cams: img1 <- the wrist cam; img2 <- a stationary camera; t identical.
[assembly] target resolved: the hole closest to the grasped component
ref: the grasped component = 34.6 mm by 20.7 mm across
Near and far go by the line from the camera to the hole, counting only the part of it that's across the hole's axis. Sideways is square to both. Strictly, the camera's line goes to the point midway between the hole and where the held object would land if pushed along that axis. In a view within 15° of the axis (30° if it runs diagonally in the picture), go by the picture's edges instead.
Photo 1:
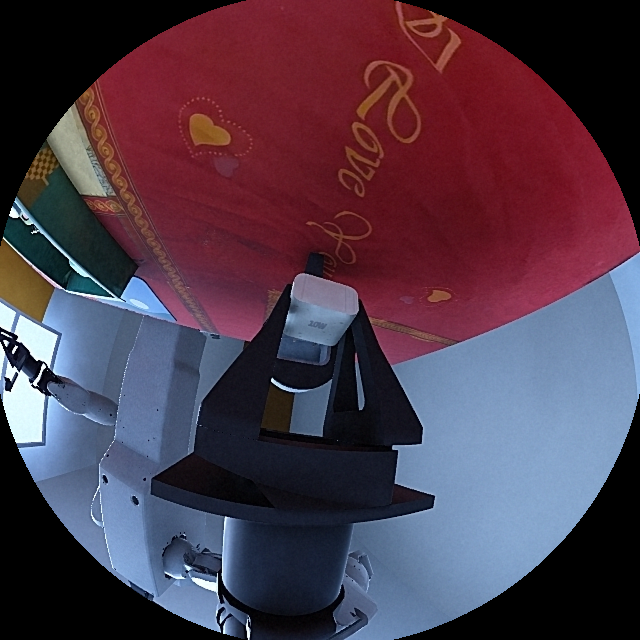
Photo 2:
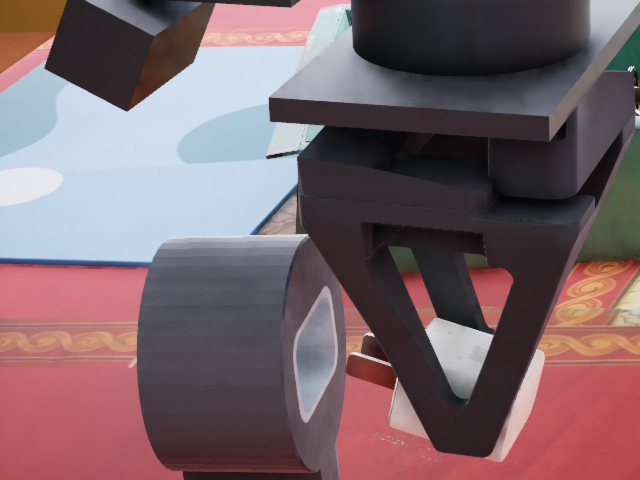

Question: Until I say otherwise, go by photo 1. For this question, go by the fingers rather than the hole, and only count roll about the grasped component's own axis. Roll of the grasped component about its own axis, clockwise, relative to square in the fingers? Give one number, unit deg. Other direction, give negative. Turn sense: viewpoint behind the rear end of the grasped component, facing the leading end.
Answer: 1
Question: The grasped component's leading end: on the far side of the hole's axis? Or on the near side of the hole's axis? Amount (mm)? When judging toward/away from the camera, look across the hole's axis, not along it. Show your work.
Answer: Photo 1: leading end at [304, 340], hole at [302, 344]
Photo 2: leading end at [355, 352], hole at [316, 353]
Let g be the gap along the axis, d the offset away from photo 1's camera, and s the offset to the right in photo 1
s ≈ 0.1 mm
In photo 1 it looks 2.7 mm out along the axis: 0.28 g + 0.96 d = 2.7
In photo 2 it looks 10.2 mm out along the axis: 0.96 g + 0.05 d - 0.26 s = 10.2
Solving: g = 10.7 mm, d = -0.3 mm
Answer: Near side, 0.3 mm
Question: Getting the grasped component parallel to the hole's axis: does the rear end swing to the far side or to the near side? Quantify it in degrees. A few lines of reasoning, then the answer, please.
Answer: Leading end at [304, 340]
30 mm back along its center line: [317, 312]
If it were straight, that would be at [311, 325]
The difference has a component of 15.8 px to the far side
At about 1.72 px/mm, that's 15.8 / 1.72 = 9.2 mm
Its rear end leans asin(9.2 / 30) = 18° that way, so its leading end points to the near side
Answer: Near side, 18°
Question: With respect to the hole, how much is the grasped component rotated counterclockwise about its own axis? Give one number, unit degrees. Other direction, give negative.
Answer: -2
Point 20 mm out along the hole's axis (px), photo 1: [305, 336]
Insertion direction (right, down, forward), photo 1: [-0.18, 0.35, 0.92]
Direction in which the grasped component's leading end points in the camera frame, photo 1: [-0.30, 0.59, 0.75]
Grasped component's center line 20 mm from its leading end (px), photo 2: [427, 375]
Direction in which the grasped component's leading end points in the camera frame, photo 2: [-0.93, -0.29, 0.23]
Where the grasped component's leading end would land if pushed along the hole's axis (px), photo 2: [316, 352]
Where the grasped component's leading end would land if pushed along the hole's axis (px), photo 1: [302, 345]
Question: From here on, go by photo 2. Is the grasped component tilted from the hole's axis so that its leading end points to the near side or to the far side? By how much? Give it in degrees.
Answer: Near side, 3°
